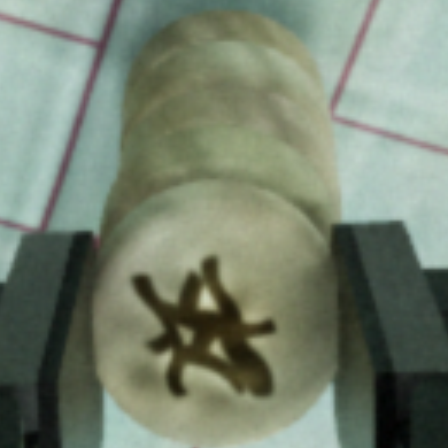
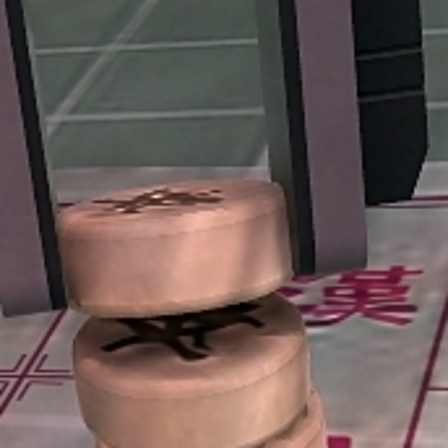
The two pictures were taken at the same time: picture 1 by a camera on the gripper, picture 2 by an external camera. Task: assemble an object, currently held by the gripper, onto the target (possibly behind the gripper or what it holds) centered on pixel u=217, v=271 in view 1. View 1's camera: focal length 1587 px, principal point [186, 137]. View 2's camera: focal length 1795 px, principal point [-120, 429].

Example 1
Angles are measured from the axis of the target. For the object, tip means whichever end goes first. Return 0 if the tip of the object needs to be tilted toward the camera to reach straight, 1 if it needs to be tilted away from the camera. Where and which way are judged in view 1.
0
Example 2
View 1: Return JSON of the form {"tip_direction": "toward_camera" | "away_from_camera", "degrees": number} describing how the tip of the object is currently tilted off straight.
{"tip_direction": "away_from_camera", "degrees": 15.5}
